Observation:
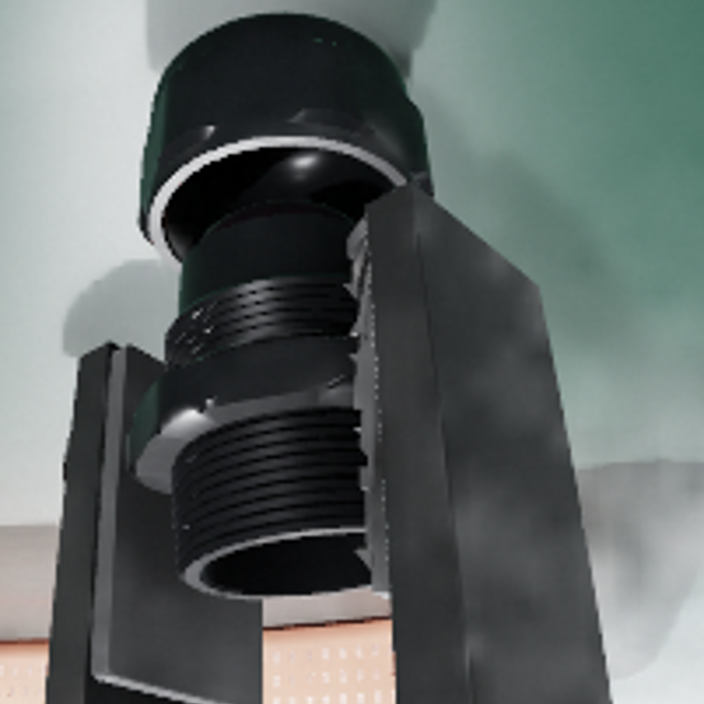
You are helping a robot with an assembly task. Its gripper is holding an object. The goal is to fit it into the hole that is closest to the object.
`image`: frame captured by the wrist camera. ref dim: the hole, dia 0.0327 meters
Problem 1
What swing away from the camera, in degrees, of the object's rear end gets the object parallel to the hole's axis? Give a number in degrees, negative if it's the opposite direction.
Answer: -5

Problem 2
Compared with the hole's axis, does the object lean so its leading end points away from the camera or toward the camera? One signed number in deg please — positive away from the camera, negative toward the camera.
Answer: -5

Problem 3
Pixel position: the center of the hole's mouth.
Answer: [285, 227]

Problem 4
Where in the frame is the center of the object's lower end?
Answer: [278, 240]

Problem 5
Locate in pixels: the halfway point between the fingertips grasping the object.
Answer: [299, 330]

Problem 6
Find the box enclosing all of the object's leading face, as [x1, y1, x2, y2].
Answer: [196, 194, 360, 282]

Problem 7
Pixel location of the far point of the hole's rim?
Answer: [287, 294]

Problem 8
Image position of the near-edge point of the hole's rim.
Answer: [282, 147]

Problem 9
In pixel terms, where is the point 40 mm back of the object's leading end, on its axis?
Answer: [309, 523]

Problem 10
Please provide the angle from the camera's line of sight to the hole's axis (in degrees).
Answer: 53°

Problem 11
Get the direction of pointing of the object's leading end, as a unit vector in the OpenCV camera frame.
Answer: [-0.10, -0.85, 0.51]

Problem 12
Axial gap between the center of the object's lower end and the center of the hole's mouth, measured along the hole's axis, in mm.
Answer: 2.5 mm

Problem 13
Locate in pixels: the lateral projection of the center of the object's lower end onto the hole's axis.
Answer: [285, 241]

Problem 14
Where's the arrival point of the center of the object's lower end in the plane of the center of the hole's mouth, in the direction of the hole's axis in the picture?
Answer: [278, 226]

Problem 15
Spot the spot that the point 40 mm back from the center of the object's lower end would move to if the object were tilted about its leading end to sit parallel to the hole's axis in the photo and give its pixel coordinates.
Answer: [288, 515]
